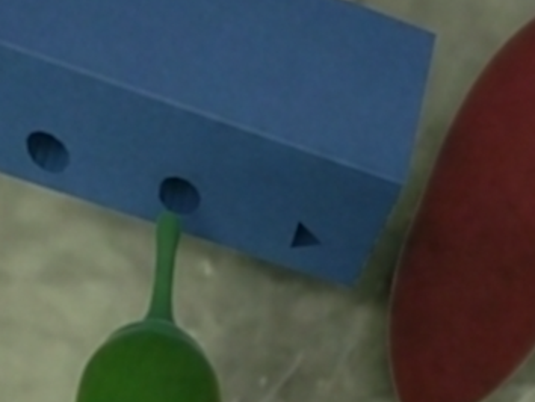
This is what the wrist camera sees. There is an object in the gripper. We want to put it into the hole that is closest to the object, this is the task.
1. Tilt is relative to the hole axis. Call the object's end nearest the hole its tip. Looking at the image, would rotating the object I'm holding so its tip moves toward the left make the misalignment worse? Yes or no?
Yes
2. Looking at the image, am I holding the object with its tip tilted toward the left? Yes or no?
Yes
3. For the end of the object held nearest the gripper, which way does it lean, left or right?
right
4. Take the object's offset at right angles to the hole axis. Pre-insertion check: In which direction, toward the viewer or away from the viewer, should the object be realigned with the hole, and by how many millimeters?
Away from the viewer, 4 mm
